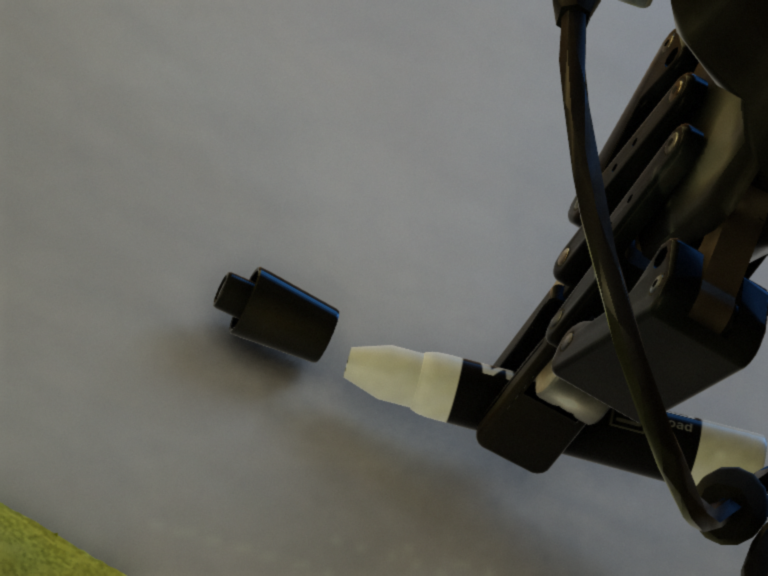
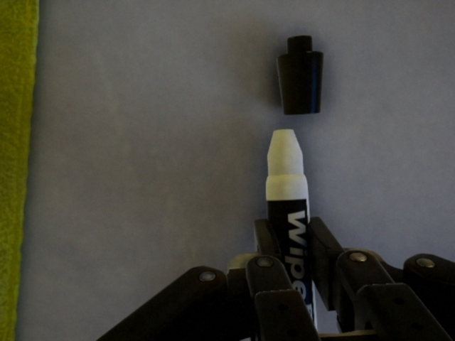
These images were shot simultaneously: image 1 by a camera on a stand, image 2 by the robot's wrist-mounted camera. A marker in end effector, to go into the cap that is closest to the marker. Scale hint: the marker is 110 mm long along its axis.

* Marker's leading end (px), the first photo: [347, 362]
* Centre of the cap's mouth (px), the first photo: [325, 336]
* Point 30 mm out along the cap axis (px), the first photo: [429, 382]
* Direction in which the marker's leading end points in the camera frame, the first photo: [-0.97, -0.26, -0.03]
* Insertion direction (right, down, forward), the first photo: [-0.90, -0.41, -0.16]
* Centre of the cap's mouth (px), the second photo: [301, 112]
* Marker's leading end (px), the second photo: [283, 130]
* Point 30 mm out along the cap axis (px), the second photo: [303, 183]
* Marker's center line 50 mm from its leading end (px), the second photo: [289, 251]
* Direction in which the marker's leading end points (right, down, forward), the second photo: [-0.05, -1.00, 0.05]
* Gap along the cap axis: 6.8 mm
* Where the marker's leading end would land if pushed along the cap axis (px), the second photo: [282, 114]
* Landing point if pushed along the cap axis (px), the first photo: [323, 351]
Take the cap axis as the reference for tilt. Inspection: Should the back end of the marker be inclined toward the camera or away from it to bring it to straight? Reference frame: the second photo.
The back end should be inclined 12° away from the camera.
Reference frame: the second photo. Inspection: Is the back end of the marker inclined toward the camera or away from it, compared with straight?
The back end is inclined 12° toward the camera.
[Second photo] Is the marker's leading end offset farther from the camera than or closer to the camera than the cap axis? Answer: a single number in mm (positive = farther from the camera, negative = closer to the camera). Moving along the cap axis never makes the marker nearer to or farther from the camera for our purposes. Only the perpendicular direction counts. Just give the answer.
-2.3
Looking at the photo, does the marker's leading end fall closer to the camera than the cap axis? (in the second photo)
Yes
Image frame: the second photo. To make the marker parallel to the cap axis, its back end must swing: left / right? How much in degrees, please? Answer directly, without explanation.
Left, 1°
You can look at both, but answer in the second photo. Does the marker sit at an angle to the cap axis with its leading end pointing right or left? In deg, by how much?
Left, 1°
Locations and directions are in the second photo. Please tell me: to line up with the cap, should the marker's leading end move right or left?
Right
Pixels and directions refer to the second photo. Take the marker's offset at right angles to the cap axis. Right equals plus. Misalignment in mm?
-7.8 mm
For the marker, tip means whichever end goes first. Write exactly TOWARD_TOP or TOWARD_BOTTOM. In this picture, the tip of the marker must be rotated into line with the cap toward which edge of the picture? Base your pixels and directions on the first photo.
TOWARD_TOP
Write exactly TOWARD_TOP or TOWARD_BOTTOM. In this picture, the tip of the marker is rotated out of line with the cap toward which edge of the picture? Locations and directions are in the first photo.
TOWARD_BOTTOM
